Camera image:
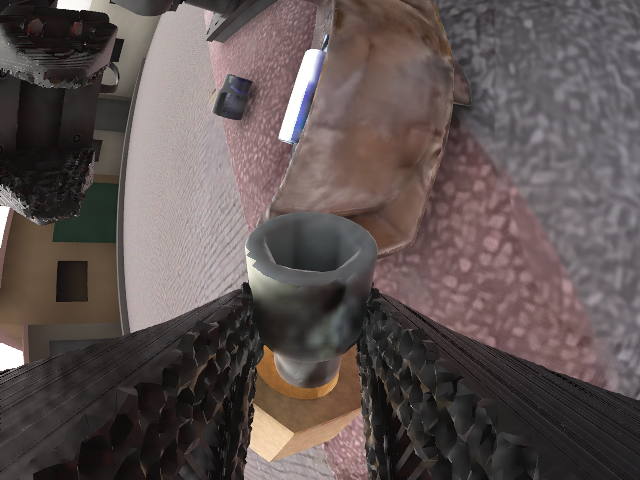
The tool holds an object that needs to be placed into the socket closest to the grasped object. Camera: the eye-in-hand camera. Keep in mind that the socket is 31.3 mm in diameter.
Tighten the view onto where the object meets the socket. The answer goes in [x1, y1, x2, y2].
[160, 110, 530, 480]
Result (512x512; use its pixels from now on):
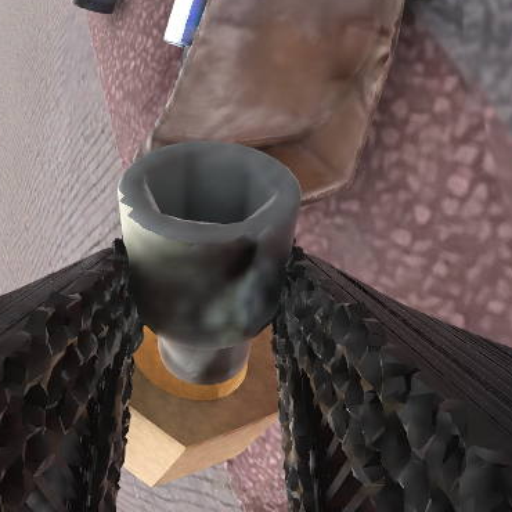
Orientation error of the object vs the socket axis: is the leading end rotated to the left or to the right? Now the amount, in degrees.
right, 16 degrees
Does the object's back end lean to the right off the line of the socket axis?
no
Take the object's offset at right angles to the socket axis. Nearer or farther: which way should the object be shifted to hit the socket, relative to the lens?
Farther
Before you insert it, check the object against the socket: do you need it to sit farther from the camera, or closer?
Farther
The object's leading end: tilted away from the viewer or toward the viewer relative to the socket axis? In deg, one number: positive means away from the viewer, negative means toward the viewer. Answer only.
+12
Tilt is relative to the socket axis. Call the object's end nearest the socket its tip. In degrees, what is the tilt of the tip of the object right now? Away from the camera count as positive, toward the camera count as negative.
+12°
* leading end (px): x=204, y=348
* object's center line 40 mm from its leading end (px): x=209, y=195
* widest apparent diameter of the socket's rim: 127 px
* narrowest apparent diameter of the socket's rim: 91 px
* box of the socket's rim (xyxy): [127, 300, 247, 400]
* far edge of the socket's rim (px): x=210, y=311
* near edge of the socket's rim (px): x=163, y=389
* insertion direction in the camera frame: [-0.37, 0.83, 0.41]
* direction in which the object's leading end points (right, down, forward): [-0.05, 0.85, 0.53]
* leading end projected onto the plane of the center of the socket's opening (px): x=188, y=375
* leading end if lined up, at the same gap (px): x=205, y=318
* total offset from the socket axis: 9.0 mm
